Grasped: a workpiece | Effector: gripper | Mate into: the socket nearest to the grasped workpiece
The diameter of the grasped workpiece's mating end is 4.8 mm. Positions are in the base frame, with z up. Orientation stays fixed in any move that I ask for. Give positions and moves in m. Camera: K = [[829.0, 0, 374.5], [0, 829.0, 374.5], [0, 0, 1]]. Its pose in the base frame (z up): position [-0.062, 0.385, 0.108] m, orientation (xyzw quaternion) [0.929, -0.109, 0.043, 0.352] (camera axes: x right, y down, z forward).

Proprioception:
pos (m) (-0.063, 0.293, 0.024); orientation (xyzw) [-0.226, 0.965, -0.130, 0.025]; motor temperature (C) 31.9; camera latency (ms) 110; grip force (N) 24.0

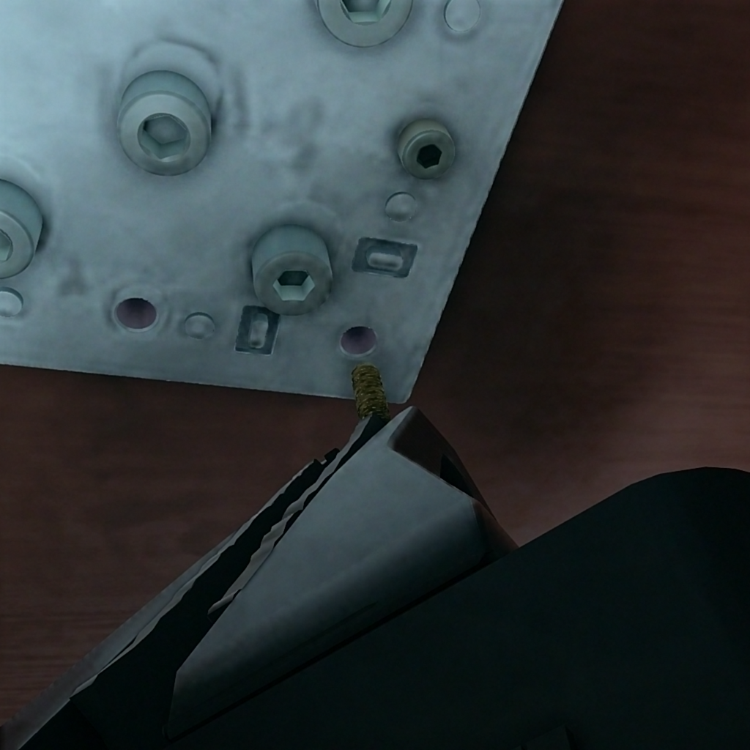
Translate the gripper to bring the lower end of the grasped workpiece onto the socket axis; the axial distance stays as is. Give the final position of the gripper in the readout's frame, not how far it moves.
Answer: (-0.063, 0.289, 0.024)
